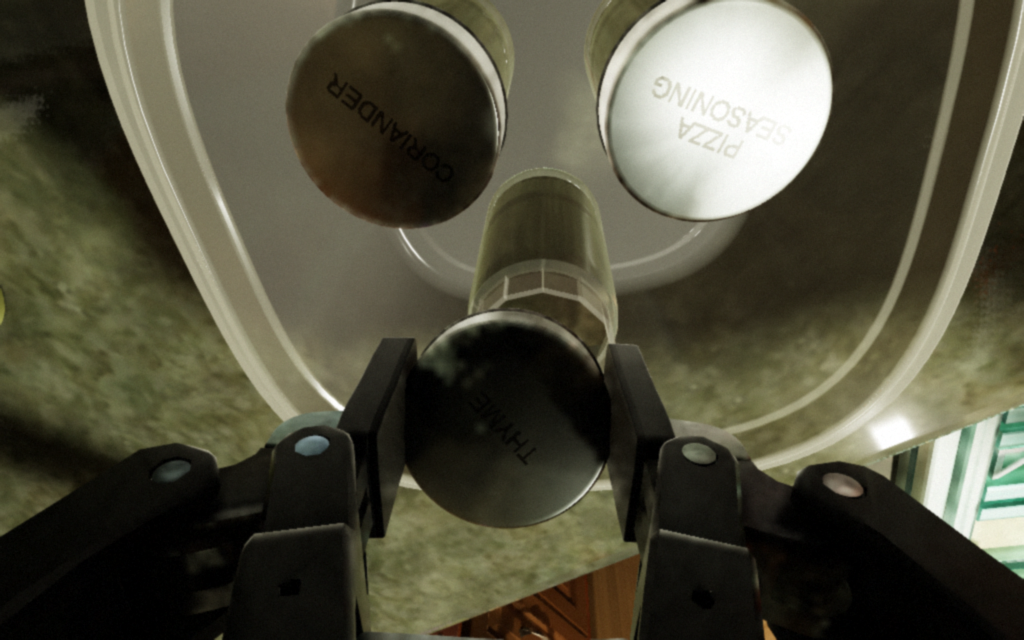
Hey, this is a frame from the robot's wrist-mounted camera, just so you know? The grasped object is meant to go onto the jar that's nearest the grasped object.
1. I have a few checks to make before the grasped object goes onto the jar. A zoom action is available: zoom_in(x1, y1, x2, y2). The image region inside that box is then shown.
zoom_in(320, 180, 730, 590)
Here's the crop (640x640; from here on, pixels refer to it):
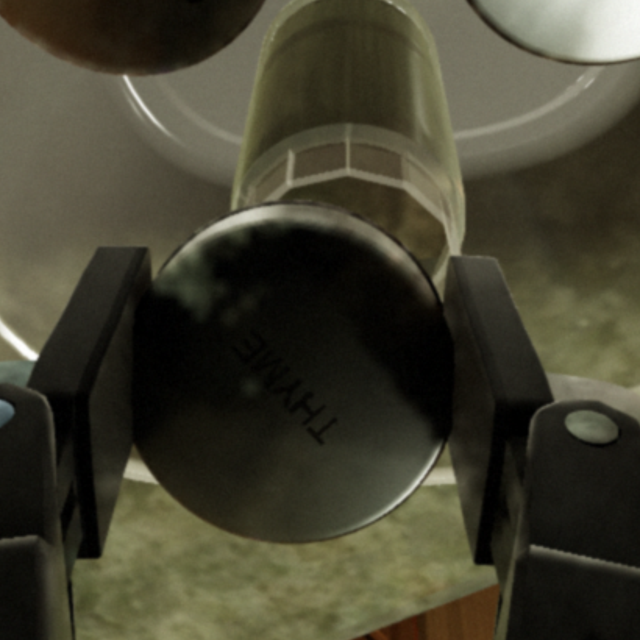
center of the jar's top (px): [346, 268]
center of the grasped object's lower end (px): [292, 354]
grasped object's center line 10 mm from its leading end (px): [289, 376]
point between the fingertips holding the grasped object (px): [290, 308]
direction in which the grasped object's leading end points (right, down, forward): [0.04, -0.14, 0.99]
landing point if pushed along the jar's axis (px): [299, 262]
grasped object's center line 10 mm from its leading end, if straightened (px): [288, 404]
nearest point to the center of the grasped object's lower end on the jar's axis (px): [345, 362]
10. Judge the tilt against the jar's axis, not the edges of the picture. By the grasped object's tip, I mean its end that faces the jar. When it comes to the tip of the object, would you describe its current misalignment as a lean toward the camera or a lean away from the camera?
Away
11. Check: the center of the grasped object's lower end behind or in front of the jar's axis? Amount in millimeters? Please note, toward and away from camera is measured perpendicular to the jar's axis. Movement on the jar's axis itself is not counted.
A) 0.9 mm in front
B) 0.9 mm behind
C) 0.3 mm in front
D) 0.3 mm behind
A
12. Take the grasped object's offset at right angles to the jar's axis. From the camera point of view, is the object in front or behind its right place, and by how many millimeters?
In front, 0.9 mm
